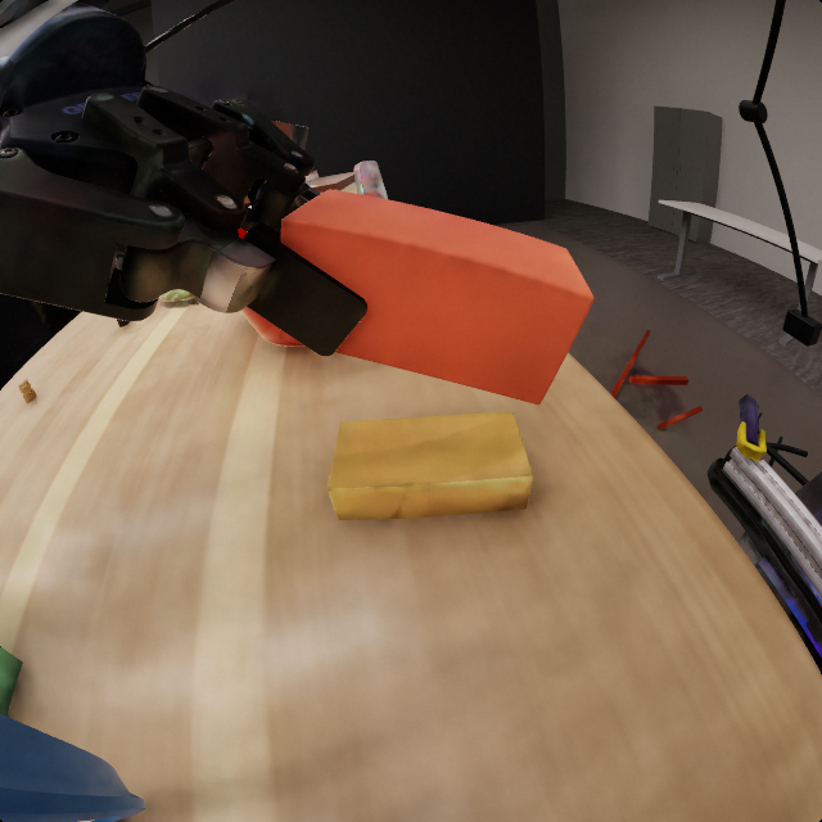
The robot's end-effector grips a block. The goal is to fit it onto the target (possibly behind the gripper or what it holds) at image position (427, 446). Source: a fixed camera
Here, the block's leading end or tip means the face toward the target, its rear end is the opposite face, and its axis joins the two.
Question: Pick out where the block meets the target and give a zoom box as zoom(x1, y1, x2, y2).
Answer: zoom(270, 210, 660, 600)
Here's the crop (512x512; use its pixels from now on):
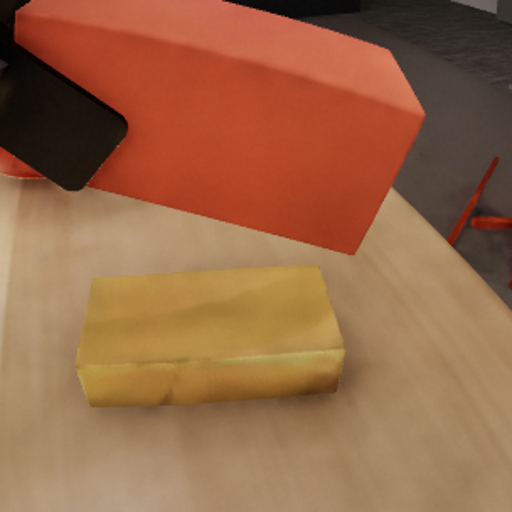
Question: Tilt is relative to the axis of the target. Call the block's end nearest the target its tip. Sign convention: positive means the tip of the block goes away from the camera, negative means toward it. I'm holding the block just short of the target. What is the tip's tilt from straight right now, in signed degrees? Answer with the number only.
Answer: 7
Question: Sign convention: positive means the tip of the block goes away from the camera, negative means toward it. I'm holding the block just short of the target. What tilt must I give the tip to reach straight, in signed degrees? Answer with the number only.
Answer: -7
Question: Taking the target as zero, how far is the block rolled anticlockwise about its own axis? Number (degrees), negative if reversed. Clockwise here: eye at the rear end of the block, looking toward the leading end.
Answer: -8
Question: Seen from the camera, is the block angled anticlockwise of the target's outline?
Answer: No
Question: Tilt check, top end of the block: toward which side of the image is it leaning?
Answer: Right
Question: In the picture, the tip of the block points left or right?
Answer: left
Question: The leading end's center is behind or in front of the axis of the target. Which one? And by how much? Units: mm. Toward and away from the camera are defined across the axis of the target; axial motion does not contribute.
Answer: 0 mm
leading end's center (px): (193,168)
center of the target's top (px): (207,310)
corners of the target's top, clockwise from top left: (91,276), (320,261), (347,350), (71,366)
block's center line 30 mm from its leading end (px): (222,50)
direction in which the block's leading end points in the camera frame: [-0.19, 0.71, 0.68]
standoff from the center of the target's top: 45 mm
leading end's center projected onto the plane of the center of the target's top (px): (205,310)
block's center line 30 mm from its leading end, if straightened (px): (181,44)
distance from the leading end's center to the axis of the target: 0 mm
